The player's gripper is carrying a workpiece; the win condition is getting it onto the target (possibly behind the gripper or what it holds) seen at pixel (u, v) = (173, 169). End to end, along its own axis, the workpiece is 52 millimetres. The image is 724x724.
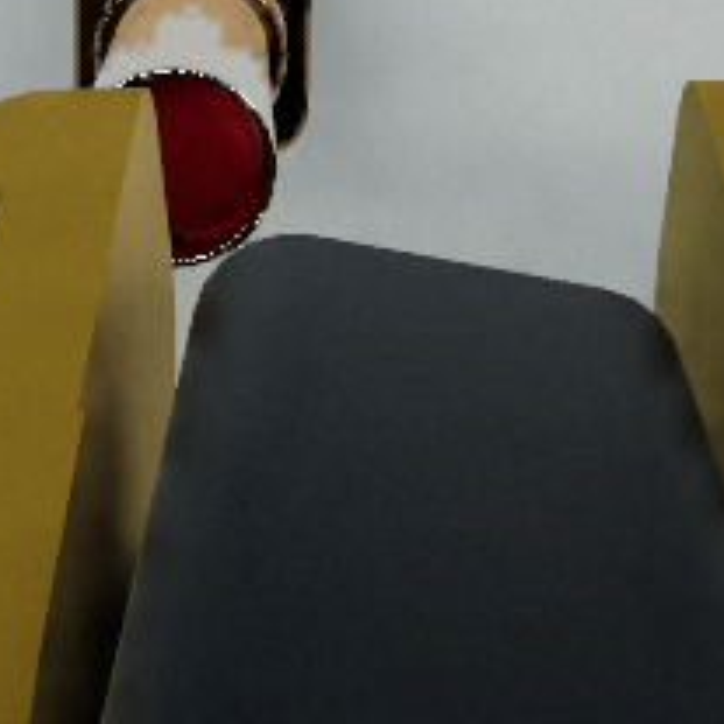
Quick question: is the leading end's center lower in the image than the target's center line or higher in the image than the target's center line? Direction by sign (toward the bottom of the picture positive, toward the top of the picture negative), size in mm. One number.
3
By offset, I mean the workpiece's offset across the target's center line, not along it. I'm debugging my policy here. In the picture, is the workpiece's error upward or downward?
Downward
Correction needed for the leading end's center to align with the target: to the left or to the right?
Left
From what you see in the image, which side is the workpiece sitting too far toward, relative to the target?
The right
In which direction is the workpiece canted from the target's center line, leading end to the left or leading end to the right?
Right
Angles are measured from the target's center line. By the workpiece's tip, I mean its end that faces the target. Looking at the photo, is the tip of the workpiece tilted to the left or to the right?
To the right.
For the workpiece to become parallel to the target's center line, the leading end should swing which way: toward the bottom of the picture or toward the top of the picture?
Down
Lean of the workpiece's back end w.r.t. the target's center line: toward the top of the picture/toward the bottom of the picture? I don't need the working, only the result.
Down
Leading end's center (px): (410, 486)
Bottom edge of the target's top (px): (175, 270)
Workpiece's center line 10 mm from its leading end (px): (416, 662)
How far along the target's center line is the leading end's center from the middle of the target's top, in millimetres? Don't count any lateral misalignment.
Hard to tell from nearly end-on: probably 23 to 34 mm. A look from the side would help.
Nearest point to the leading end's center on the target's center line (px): (139, 386)
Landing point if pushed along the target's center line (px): (354, 239)
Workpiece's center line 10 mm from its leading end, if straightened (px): (441, 626)
